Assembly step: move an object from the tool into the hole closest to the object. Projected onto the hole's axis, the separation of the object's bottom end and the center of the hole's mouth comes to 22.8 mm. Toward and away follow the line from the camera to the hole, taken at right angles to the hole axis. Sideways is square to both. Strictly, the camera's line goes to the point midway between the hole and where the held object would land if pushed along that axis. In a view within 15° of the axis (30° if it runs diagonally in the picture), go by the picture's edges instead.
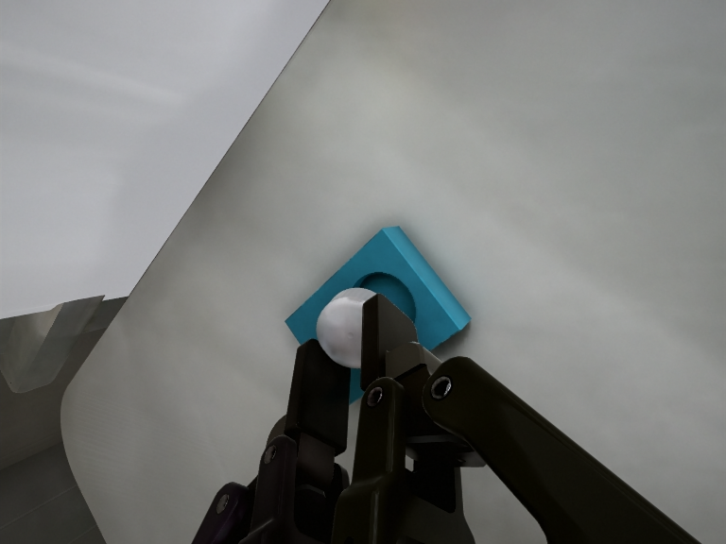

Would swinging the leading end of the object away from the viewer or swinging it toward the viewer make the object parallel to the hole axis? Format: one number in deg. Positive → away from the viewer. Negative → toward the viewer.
-6
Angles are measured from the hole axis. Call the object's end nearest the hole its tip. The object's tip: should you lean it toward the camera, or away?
toward
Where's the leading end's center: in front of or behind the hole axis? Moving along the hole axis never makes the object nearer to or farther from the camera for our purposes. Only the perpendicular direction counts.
In front
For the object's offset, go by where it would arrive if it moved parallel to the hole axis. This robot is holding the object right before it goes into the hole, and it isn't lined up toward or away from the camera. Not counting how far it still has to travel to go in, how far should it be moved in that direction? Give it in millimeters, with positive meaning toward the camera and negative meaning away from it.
-2.3 mm
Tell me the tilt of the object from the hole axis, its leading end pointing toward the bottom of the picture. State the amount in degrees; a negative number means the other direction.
-12
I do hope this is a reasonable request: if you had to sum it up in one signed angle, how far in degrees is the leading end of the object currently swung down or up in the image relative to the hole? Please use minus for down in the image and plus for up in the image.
+12°
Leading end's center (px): x=360, y=321
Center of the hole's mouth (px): x=380, y=309
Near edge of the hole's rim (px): x=410, y=292
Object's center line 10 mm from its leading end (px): x=352, y=332
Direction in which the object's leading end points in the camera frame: [0.28, -0.28, 0.92]
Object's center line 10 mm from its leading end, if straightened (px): x=347, y=329
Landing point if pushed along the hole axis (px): x=385, y=308
